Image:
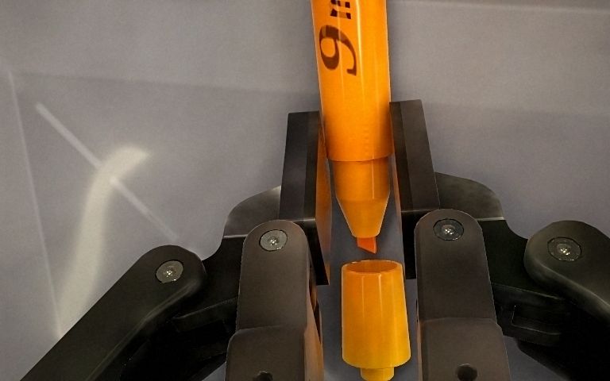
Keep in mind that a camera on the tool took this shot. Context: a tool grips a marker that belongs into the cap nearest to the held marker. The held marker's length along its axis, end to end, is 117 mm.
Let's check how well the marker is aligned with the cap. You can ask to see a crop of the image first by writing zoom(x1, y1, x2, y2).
zoom(250, 140, 440, 330)
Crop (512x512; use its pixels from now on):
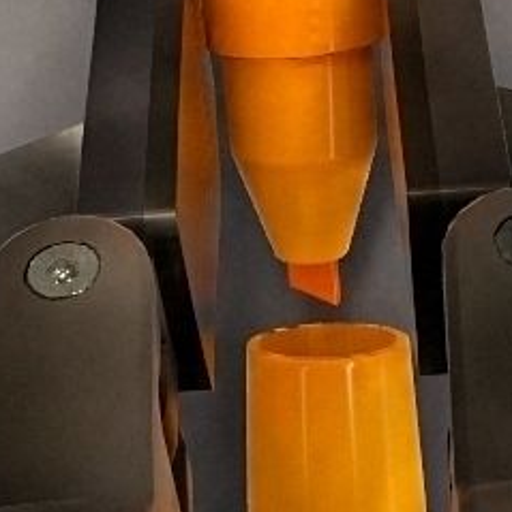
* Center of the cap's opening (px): (327, 340)
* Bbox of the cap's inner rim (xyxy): [258, 324, 396, 357]
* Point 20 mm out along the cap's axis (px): (316, 139)
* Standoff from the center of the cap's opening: 4 mm
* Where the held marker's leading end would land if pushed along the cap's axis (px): (323, 345)
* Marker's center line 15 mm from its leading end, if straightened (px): (313, 149)
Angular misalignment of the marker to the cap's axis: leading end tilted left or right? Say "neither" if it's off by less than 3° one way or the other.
neither
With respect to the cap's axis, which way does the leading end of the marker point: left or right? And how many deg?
Right, 1°
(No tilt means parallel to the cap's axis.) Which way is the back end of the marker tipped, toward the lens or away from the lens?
Toward the lens
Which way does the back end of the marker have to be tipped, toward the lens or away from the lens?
Away from the lens
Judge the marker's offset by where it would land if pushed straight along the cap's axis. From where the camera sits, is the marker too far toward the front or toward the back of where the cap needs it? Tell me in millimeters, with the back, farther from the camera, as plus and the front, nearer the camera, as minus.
-2 mm
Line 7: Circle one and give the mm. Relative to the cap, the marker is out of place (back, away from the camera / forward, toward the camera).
Forward, toward the camera, 2 mm
